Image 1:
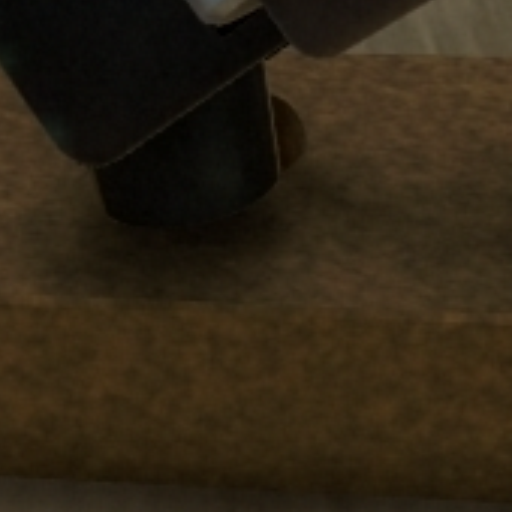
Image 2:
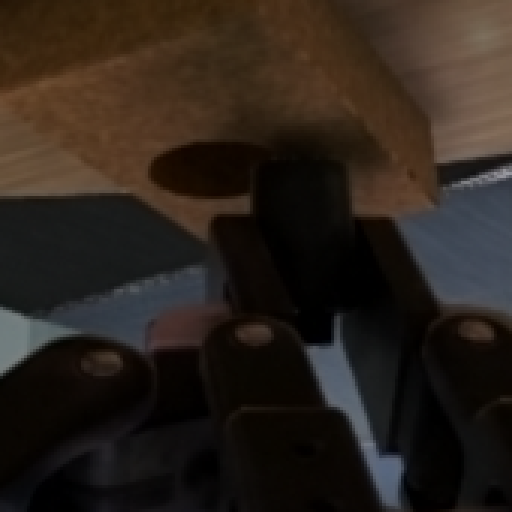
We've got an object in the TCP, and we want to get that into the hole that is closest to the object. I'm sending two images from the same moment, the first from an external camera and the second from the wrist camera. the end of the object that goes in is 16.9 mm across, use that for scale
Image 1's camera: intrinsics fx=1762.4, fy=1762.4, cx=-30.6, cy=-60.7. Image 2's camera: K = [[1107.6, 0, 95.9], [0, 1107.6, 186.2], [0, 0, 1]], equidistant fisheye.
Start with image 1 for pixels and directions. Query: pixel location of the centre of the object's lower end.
(190,188)
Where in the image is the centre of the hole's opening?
(183,130)
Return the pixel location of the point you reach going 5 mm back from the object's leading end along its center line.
(178,134)
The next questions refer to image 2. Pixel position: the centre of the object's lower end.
(299,165)
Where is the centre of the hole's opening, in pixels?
(216,171)
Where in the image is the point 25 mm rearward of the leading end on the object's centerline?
(302,324)
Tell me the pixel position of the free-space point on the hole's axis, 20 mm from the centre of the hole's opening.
(219,285)
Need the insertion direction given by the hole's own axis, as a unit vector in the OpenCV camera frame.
[0.02, -0.91, 0.41]
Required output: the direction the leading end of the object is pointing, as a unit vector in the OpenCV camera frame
[0.01, -0.99, 0.17]
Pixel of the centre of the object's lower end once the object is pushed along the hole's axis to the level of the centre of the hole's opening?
(298,148)
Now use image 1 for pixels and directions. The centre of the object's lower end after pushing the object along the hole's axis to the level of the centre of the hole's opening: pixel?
(189,219)
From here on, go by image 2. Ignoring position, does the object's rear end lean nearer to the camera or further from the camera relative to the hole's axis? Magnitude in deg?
Further, 14 degrees
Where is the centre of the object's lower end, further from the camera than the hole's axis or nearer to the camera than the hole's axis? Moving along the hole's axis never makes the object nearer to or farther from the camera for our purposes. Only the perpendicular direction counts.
Nearer
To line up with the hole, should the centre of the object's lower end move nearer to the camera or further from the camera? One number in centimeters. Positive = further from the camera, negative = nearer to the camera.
0.71
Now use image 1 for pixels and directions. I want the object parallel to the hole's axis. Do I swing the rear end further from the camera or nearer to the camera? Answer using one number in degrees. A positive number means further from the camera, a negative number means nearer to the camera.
-8
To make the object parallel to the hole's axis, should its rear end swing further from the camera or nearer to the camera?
Nearer
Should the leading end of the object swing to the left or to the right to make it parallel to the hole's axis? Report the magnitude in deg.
Left, 12 degrees
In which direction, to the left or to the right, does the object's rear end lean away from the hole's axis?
Left
